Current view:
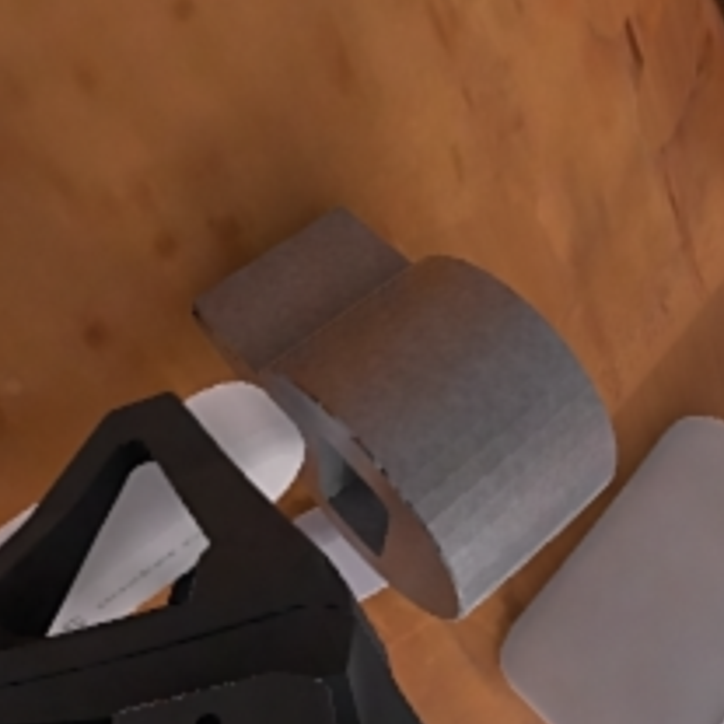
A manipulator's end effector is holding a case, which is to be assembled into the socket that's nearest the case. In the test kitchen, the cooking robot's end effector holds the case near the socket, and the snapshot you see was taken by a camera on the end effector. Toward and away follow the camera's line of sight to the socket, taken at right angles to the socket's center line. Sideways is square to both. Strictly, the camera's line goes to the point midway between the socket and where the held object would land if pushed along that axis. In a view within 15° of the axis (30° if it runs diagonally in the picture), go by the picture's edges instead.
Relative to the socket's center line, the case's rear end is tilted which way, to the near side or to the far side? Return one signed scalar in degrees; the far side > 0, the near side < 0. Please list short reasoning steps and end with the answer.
If it were straight, the case would be seen about 77° from end-on
It's seen about 76° from end-on
Its rear end leans 77 - 76 = 1° to the near side, so its leading end points to the far side
So: -1

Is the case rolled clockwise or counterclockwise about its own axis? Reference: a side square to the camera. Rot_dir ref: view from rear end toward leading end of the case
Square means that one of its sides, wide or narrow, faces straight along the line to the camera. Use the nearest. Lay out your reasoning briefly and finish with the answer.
Across its leading end, its midline runs from (259, 390) to (310, 445)
Square to the camera, that would run from (260, 386) to (308, 449)
So it's rolled about 21° counterclockwise
So: Counterclockwise

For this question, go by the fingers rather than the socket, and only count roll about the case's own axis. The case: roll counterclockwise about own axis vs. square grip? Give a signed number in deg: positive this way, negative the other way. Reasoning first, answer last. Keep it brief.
Across its leading end, its midline runs from (259, 390) to (310, 445)
Square in the fingers, that would run from (264, 402) to (306, 434)
So it's rolled about 29° clockwise
So: -29

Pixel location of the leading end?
(284, 417)

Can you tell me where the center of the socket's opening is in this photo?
(351, 501)

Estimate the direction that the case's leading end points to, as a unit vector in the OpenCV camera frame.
[0.74, -0.49, 0.46]

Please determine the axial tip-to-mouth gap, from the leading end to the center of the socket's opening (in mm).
1.3 mm

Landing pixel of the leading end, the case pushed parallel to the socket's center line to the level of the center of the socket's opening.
(289, 414)

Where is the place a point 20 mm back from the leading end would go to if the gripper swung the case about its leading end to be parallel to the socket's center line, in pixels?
(203, 474)
